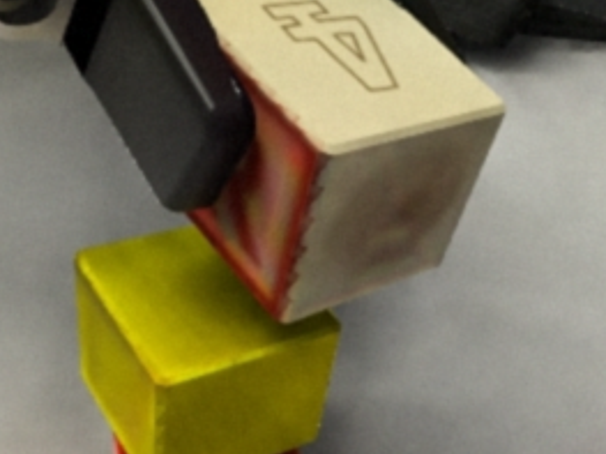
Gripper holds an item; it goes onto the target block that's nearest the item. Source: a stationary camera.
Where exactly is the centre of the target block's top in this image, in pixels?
(210, 287)
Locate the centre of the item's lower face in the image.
(304, 227)
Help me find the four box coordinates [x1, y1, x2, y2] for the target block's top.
[69, 208, 348, 385]
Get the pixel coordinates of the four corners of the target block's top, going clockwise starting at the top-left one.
(69, 246), (252, 208), (348, 326), (158, 385)
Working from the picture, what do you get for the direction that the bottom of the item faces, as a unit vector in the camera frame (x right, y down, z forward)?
[-0.33, 0.61, 0.72]
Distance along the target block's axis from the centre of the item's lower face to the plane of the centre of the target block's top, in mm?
14.2 mm
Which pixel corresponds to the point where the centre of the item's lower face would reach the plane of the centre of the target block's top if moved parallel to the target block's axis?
(293, 300)
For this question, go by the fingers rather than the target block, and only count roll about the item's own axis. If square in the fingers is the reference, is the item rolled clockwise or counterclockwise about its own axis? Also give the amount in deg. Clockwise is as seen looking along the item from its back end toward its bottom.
Clockwise, 0.4°
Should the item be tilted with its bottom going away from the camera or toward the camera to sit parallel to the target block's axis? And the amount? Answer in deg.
Toward, 3.9°
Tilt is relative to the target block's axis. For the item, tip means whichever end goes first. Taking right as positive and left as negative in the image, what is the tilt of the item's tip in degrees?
-4.2°
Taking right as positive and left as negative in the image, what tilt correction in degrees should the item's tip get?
4.2°
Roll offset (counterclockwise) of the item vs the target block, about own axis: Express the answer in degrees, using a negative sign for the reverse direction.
6.4
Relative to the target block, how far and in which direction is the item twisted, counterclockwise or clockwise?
It's twisted 6.4° counterclockwise.
